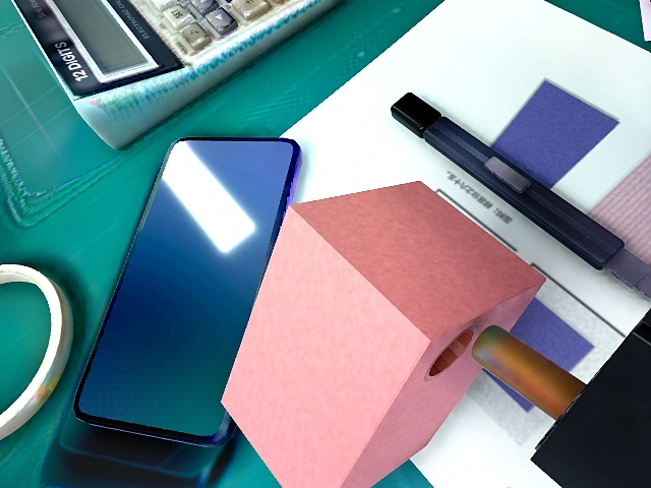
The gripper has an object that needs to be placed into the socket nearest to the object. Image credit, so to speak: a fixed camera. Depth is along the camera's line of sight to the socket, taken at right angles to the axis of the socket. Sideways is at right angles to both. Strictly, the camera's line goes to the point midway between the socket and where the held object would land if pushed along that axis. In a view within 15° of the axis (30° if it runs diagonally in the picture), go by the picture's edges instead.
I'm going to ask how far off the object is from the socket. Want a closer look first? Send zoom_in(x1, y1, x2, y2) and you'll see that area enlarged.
zoom_in(400, 260, 590, 450)
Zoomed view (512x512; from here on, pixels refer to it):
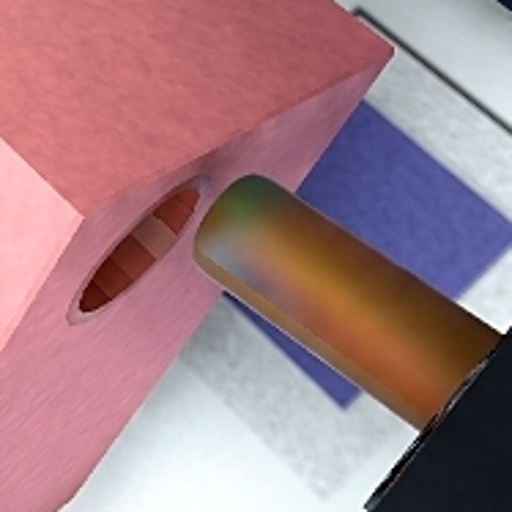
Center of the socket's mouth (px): (139, 250)
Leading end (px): (220, 214)
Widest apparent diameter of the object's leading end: 111 px
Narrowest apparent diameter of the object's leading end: 33 px
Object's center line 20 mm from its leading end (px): (405, 344)
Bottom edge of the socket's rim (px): (80, 313)
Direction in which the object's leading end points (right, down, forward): [-0.67, -0.48, 0.57]
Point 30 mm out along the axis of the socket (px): (392, 490)
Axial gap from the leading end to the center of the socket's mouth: 0.0031 m
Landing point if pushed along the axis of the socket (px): (196, 192)
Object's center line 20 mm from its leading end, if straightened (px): (389, 367)
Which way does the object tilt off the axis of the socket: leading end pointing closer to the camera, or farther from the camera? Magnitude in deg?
Farther, 5.2 degrees
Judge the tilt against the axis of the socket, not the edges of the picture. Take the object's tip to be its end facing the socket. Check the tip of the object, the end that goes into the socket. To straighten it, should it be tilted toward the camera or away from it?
Toward the camera
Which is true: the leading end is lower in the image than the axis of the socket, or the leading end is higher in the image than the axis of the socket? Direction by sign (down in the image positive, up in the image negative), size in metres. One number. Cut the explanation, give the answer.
-0.0079
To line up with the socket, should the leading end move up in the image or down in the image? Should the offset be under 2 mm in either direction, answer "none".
Down
